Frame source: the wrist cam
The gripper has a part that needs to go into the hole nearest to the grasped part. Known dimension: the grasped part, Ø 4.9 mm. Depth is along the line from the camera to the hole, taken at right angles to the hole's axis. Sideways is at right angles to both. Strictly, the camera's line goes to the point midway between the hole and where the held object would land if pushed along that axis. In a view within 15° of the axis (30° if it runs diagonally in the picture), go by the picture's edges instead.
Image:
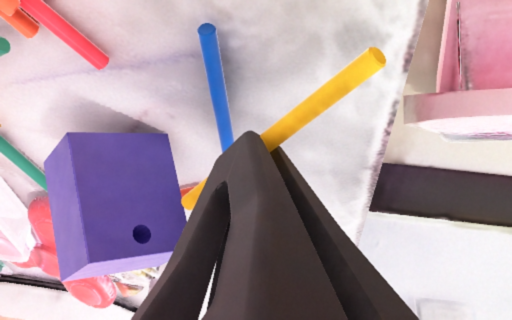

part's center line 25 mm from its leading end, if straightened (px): (234, 172)
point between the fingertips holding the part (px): (248, 152)
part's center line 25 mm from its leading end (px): (236, 166)
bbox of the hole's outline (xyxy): [132, 224, 150, 243]
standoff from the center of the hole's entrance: 18.6 mm

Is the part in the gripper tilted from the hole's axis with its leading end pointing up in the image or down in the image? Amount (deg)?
3° down
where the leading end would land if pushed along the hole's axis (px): (159, 221)

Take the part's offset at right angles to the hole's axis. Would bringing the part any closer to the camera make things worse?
No

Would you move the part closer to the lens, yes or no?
Yes
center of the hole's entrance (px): (141, 234)
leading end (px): (187, 203)

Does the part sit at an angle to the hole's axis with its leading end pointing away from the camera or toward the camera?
toward
